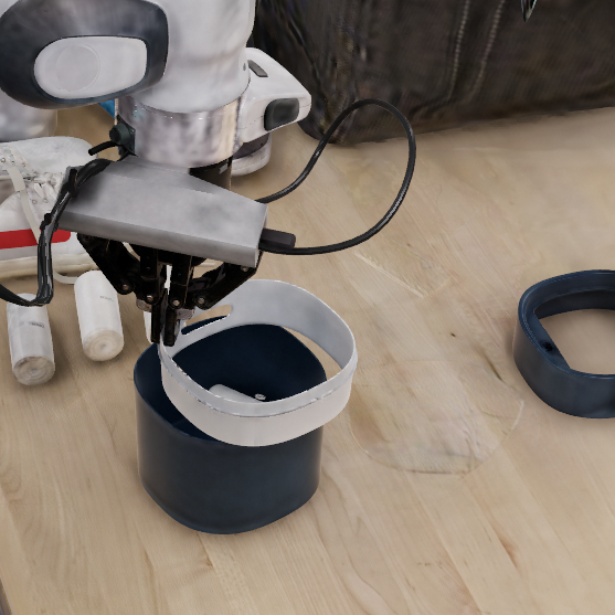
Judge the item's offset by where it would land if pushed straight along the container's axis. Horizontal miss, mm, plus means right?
19.3 mm

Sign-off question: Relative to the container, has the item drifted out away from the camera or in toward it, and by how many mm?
In toward the camera, 28.5 mm

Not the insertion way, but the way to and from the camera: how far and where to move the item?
28.5 mm farther from the camera
